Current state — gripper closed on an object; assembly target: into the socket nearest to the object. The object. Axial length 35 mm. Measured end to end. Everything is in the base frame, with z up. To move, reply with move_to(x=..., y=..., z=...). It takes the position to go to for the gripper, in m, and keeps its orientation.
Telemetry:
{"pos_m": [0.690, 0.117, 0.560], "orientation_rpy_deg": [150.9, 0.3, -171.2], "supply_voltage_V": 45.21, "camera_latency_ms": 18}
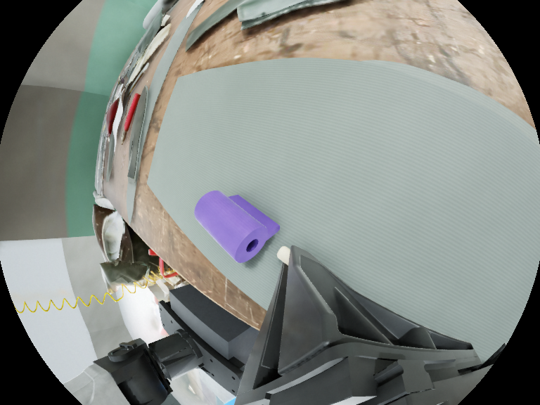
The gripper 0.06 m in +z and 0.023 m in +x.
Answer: move_to(x=0.713, y=0.117, z=0.620)
